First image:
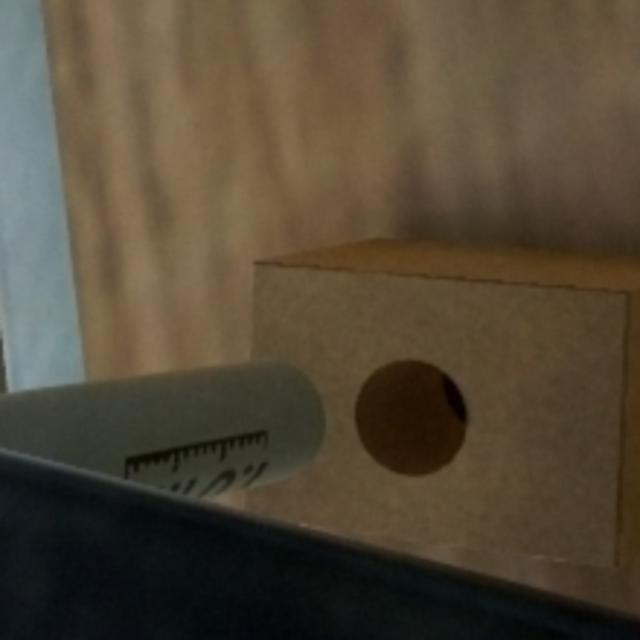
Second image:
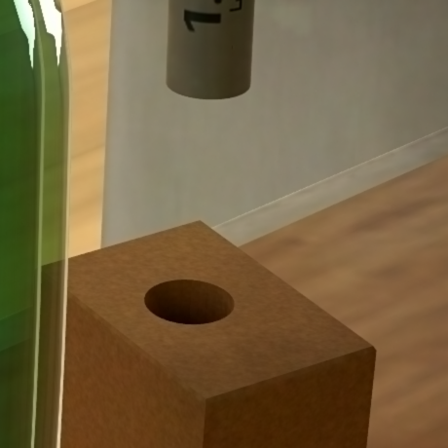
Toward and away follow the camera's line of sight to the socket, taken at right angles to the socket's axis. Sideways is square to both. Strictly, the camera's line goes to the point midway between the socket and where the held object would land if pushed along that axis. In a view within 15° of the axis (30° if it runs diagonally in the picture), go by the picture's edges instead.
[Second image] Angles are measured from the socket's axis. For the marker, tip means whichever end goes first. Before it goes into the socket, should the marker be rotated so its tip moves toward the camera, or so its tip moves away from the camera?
It should be rotated so its tip moves away from the camera.
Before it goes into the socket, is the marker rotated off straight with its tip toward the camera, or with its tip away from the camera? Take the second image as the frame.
It's rotated with its tip toward the camera.
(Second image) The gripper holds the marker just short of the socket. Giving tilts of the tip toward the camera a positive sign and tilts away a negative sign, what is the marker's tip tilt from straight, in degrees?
+6°
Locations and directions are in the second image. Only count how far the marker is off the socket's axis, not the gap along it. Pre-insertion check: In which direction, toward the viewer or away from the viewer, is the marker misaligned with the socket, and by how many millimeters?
Away from the viewer, 5 mm
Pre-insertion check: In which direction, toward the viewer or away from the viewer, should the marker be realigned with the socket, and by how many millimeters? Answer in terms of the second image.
Toward the viewer, 5 mm
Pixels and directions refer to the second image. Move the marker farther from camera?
No
